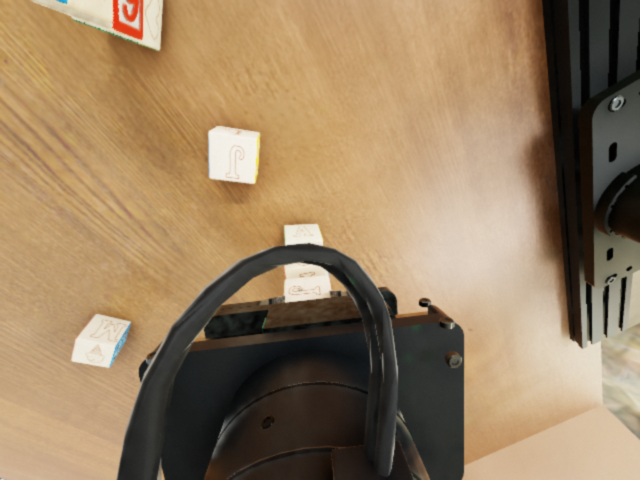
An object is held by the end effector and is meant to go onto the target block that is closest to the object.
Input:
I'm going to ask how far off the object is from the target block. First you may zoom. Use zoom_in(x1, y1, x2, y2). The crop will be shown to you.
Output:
zoom_in(250, 250, 350, 350)
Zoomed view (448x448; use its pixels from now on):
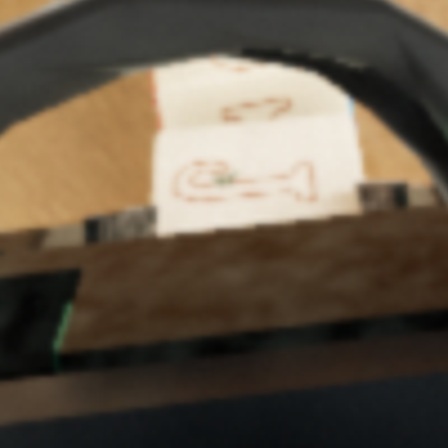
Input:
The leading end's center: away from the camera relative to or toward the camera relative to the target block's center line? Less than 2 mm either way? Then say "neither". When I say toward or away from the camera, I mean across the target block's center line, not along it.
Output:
away
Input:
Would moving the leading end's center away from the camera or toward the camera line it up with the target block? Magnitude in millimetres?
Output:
toward, 6.3 mm
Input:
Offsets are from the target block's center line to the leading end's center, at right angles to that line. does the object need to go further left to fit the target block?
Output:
no
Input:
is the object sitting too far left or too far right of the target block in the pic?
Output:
too far left
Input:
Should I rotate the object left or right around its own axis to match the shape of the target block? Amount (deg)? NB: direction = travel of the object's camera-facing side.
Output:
left, 3°
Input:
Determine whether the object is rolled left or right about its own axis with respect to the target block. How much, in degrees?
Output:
right, 3°
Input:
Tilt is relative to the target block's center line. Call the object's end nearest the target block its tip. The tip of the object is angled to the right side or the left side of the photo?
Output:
It is angled to the right side.
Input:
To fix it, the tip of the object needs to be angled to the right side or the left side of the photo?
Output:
It needs to be angled to the left side.
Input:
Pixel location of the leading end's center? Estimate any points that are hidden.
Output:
(261, 193)
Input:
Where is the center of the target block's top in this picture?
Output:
(263, 150)
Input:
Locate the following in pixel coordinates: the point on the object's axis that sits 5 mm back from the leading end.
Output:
(263, 215)
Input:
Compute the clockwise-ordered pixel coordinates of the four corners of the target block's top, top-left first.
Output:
(149, 90), (347, 54), (366, 204), (184, 239)
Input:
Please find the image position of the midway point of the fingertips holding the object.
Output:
(265, 240)
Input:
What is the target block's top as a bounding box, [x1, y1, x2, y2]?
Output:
[149, 54, 366, 239]
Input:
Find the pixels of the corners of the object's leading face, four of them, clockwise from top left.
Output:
(153, 127), (352, 106), (361, 254), (177, 274)
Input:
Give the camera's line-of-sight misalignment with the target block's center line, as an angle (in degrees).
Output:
38°
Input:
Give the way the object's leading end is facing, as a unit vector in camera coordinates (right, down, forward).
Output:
[-0.08, -0.49, 0.87]
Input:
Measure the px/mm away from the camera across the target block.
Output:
5.1
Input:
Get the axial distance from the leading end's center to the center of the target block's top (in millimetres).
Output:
2.7 mm
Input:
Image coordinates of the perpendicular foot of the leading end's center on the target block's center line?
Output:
(264, 160)
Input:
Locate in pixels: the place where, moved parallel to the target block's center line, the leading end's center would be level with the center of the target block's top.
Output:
(260, 182)
